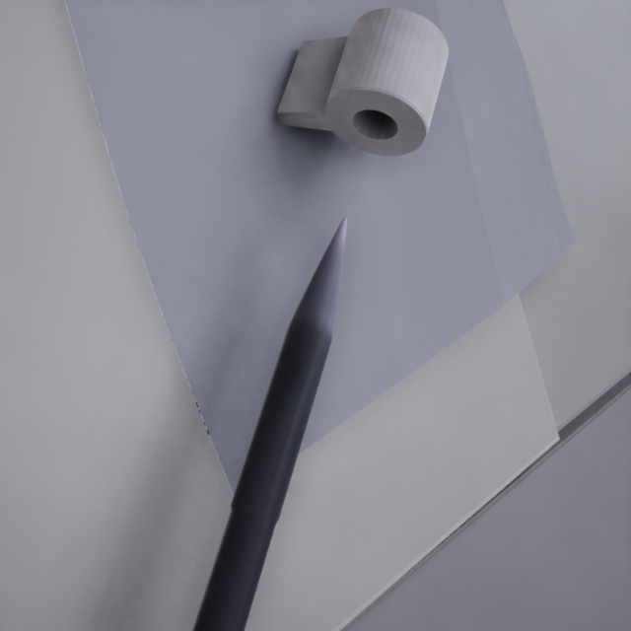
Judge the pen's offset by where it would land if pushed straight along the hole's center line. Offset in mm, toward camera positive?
-2.1 mm
